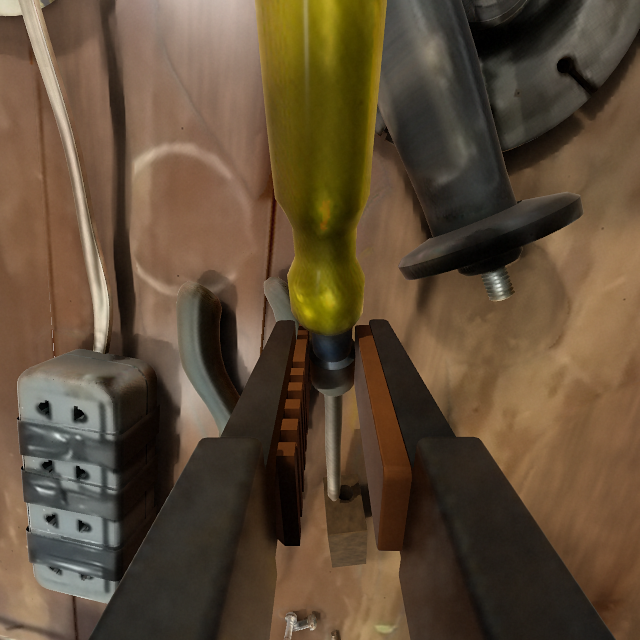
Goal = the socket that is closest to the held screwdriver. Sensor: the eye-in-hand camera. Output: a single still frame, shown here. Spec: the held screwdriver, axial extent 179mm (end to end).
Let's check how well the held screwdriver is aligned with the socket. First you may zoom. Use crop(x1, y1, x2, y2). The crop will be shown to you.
crop(270, 450, 390, 570)
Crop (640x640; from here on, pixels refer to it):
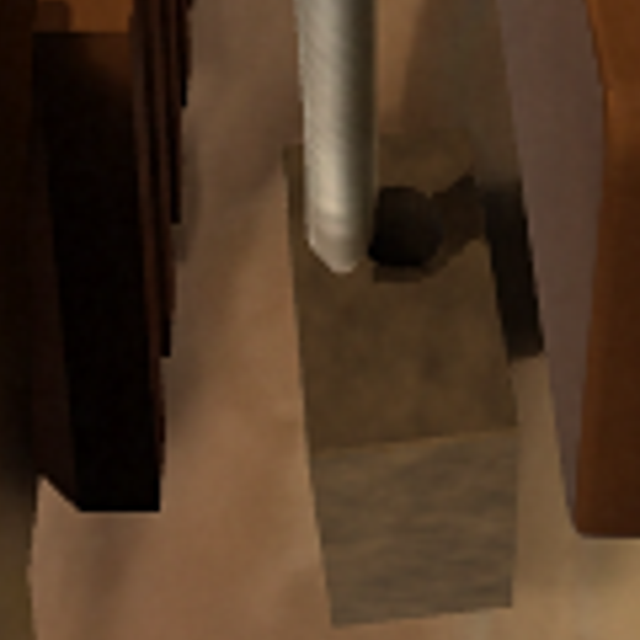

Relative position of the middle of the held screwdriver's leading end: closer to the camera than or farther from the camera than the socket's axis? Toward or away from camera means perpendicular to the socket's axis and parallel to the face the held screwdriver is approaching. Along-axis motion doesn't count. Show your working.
Leading end at [341, 260], socket at [397, 227]
Gap along the axis ≈ 7.0 mm
Pushed straight in, it lands at [345, 302]
Its miss has a component of 71.5 px closer to the camera
Scale that way ≈ 13.82 px/mm
Offset = 71.5 / 13.82 = 5.2 mm
So: Closer

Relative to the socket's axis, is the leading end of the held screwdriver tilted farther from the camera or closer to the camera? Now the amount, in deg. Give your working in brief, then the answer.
If it were straight, the held screwdriver would be seen about 23° from end-on
It's seen about 21° from end-on
Its tail end leans 23 - 21 = 2° closer to the camera, so its leading end points farther from the camera
So: Farther, 2 degrees

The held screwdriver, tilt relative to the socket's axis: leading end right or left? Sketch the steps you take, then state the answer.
Leading end at [341, 260]
30 mm back along its center line: [345, 64]
If it were straight, that would be at [319, 42]
The difference has a component of 24.1 px right
At about 16.26 px/mm, that's 24.1 / 16.26 = 1.5 mm
Its tail end leans asin(1.5 / 30) = 3° that way, so its leading end points left
So: Left
